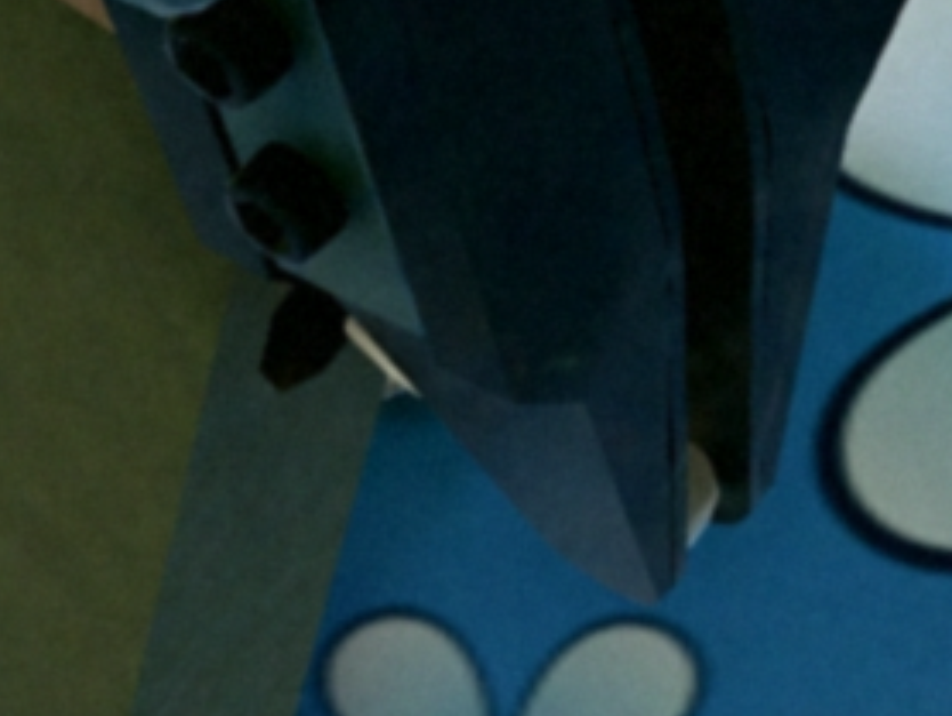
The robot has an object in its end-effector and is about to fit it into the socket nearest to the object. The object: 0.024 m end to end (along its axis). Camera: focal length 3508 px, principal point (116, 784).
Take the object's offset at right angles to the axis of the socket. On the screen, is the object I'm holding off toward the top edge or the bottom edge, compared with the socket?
top

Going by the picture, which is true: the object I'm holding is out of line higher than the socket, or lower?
higher

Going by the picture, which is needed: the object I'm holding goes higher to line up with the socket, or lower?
lower

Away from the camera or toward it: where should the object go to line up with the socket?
Toward it
